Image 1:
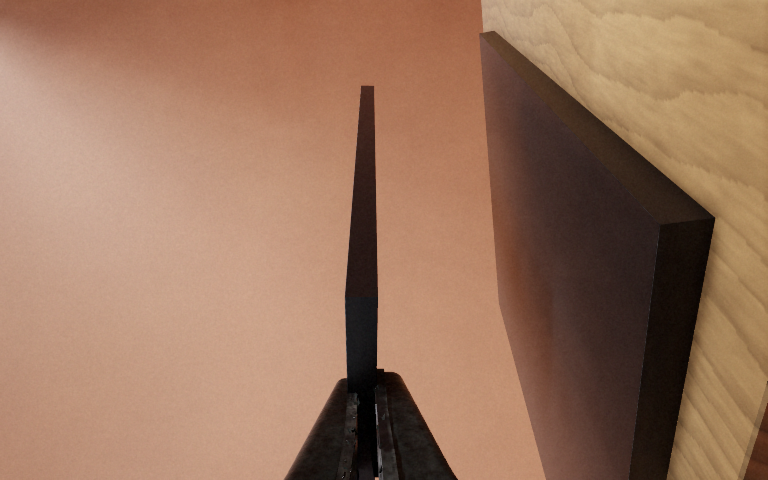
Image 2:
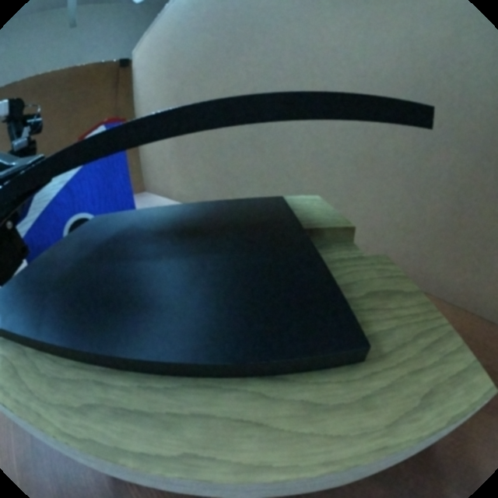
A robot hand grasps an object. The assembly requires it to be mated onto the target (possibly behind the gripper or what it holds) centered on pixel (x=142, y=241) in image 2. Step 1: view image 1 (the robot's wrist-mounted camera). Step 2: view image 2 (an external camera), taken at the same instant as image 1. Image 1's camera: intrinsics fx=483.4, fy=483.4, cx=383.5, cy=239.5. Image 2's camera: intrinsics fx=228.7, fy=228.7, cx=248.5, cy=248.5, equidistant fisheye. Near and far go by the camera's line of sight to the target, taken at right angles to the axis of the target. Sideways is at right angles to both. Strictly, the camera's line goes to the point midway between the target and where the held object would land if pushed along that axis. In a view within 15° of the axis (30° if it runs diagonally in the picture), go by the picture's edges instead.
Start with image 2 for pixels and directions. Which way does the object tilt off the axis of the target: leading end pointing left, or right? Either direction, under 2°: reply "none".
Right
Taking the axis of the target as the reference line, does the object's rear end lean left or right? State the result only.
Left
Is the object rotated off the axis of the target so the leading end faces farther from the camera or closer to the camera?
Farther
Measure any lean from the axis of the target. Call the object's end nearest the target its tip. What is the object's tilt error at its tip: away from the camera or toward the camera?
The tip is off by 9° away from the camera.
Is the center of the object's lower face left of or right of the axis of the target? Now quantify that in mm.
Right, 22 mm
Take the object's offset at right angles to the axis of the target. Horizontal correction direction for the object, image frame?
left
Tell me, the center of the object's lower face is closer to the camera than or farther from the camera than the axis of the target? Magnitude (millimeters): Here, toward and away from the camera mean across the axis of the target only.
Farther, 7 mm
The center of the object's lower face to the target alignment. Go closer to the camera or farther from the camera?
Closer
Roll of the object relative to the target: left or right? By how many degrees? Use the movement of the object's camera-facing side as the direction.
Left, 1°
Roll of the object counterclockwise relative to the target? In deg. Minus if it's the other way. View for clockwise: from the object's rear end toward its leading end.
-1
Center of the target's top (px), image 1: [527, 289]
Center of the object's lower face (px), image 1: [373, 310]
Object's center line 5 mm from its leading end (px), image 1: [357, 310]
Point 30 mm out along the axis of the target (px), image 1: [415, 302]
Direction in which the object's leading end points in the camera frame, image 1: [1.00, 0.01, 0.03]
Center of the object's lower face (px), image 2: [176, 120]
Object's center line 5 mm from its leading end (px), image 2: [174, 109]
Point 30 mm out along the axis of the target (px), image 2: [127, 168]
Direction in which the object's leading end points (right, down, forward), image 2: [0.12, 0.78, 0.61]
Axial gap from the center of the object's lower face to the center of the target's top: 46 mm
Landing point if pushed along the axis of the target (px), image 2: [189, 225]
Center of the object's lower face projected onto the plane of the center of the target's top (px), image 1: [516, 294]
